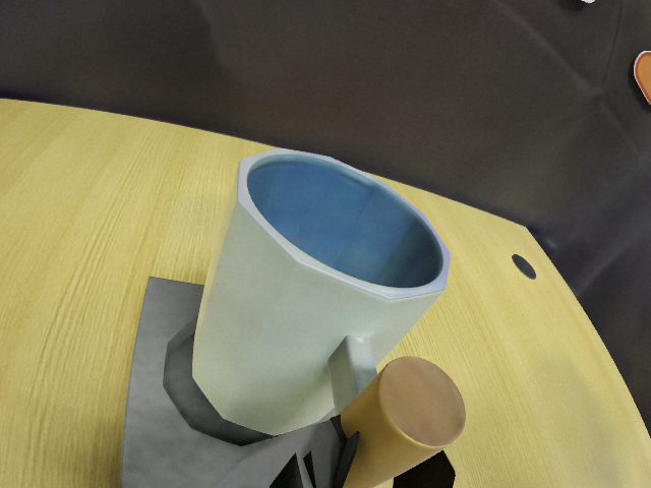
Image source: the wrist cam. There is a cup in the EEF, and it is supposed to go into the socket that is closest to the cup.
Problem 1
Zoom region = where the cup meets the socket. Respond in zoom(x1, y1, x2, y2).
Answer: zoom(130, 138, 480, 488)
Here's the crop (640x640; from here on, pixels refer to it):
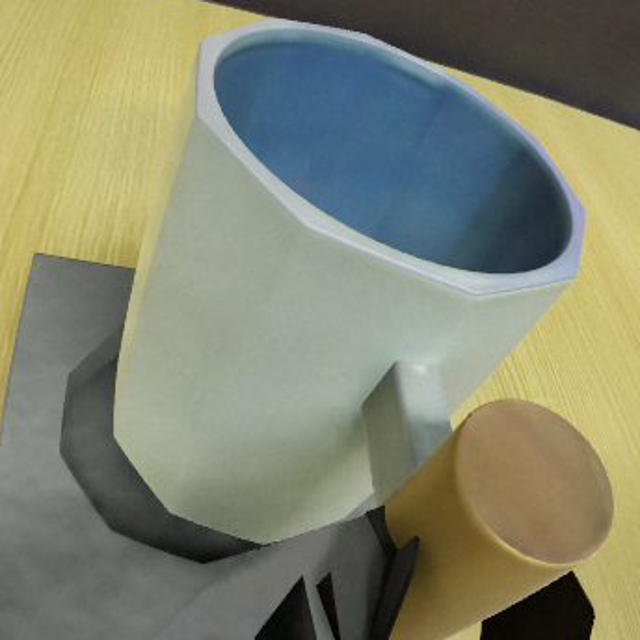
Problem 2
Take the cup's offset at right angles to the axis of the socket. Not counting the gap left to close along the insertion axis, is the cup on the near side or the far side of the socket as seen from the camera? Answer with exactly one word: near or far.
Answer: far
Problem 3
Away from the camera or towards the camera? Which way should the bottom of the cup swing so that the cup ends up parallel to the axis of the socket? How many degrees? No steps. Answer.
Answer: Away, 4°
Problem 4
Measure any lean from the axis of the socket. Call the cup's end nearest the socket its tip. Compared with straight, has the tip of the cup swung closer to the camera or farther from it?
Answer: closer
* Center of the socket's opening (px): (197, 428)
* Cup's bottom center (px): (248, 414)
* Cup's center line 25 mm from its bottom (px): (274, 368)
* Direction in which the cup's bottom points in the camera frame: [-0.40, 0.75, 0.53]
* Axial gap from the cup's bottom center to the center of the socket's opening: 14.5 mm
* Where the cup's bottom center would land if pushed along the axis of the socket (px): (237, 435)
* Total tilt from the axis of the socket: 5°
